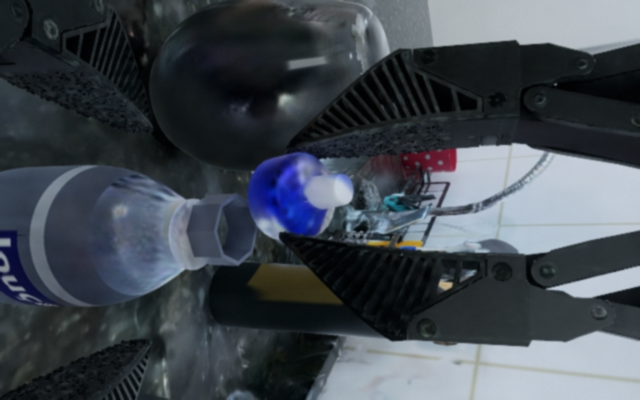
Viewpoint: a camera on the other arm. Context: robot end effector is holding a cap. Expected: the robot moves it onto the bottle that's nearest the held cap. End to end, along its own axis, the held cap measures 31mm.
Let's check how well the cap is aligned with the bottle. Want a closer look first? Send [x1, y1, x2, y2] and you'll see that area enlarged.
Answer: [190, 80, 430, 320]
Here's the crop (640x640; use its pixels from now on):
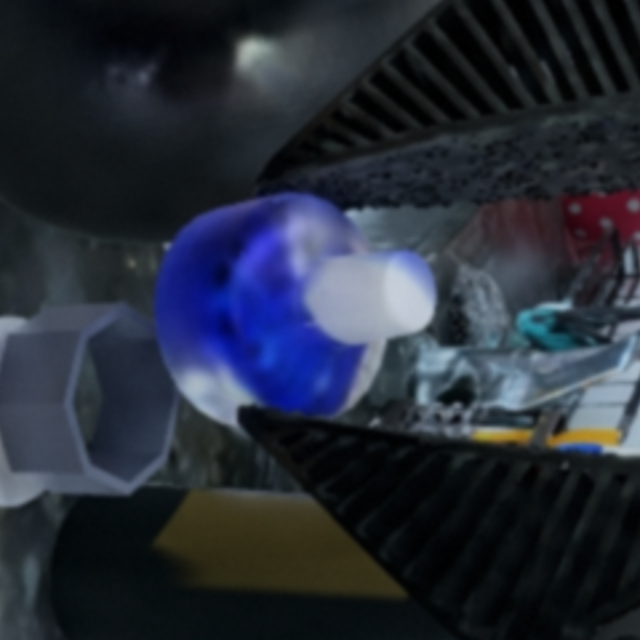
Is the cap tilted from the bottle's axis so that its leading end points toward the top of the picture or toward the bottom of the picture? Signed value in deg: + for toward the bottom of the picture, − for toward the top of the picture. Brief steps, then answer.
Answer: Leading end at (237, 317)
30 mm back along its center line: (406, 291)
If it were straight, that would be at (440, 307)
The difference has a component of 14.9 px toward the top of the picture
At about 8.1 px/mm, that's 14.9 / 8.1 = 1.8 mm
Its tail end leans asin(1.8 / 30) = 3° that way, so its leading end points toward the bottom of the picture
Final answer: +3
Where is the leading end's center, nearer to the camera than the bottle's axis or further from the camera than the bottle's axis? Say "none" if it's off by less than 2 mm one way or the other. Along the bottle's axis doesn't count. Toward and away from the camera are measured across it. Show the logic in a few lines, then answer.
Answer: Leading end at (237, 317), bottle at (126, 398)
Gap along the axis ≈ 8.0 mm
Pushed straight on, it lands at (188, 319)
Its miss has a component of 64.4 px further from the camera
Scale that way ≈ 4.34 px/mm
Offset = 64.4 / 4.34 = 14.8 mm
Final answer: further
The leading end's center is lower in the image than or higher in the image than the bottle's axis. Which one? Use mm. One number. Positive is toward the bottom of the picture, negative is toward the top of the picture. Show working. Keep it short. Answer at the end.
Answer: Leading end at (237, 317), bottle at (126, 398)
Gap along the axis ≈ 8.0 mm
Pushed straight on, it lands at (188, 319)
Its miss has a component of 77.1 px toward the top of the picture
Scale that way ≈ 7.45 px/mm
Offset = 77.1 / 7.45 = 10.3 mm
Final answer: -10.3
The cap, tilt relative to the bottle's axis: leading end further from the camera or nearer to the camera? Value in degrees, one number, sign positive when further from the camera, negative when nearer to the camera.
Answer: +15
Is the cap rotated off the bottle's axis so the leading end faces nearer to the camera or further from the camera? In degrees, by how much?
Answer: further, 15°
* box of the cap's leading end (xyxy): [151, 209, 313, 427]
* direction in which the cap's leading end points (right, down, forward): [-0.74, 0.10, 0.66]
